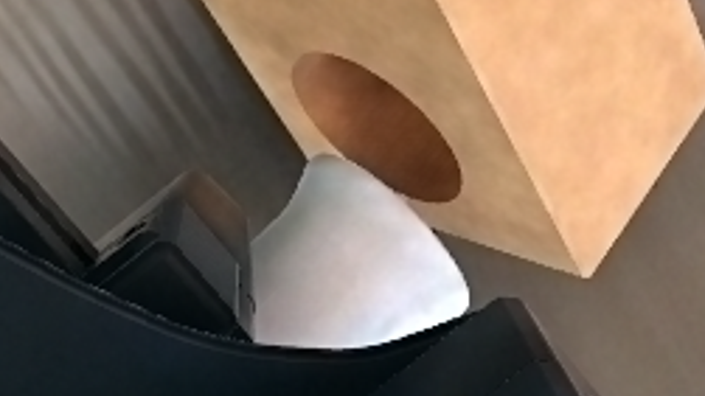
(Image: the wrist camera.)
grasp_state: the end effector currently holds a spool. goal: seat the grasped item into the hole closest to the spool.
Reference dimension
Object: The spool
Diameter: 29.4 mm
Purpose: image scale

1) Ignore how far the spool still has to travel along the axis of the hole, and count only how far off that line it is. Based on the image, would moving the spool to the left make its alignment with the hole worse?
No
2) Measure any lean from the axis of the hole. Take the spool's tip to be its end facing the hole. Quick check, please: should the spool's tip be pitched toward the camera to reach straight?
No
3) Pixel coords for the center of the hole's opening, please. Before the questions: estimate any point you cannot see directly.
(373, 129)
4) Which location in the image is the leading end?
(389, 231)
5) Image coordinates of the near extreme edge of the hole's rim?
(400, 91)
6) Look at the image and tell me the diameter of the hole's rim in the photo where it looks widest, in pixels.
211 px
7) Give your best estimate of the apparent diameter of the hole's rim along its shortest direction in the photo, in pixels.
85 px
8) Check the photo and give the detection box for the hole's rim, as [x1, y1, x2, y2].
[291, 51, 461, 202]
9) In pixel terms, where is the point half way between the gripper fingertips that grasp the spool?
(244, 359)
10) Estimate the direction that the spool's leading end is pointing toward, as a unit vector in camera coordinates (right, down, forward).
[0.69, -0.63, 0.35]
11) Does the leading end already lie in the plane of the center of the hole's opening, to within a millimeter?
No
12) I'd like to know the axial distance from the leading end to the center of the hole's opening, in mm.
10.3 mm
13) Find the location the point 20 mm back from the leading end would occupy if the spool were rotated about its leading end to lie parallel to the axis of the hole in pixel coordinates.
(299, 343)
